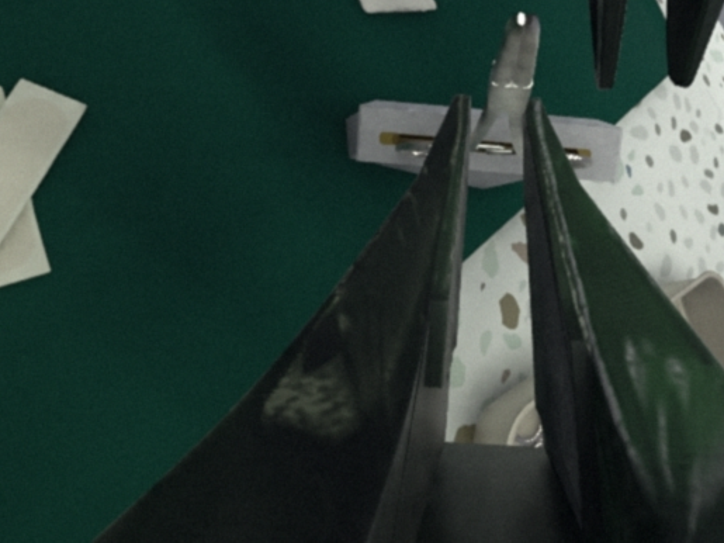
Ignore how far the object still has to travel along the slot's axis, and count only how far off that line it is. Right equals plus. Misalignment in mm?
2.6 mm
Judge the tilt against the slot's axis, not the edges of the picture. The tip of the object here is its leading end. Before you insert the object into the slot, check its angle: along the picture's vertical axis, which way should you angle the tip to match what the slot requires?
Up
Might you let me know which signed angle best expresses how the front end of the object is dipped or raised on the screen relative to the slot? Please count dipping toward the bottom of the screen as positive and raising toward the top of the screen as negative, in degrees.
+16°
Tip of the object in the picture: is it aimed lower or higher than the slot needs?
lower
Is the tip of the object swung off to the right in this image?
Yes.
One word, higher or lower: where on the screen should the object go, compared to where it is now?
higher
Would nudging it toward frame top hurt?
No
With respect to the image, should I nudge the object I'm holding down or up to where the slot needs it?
up
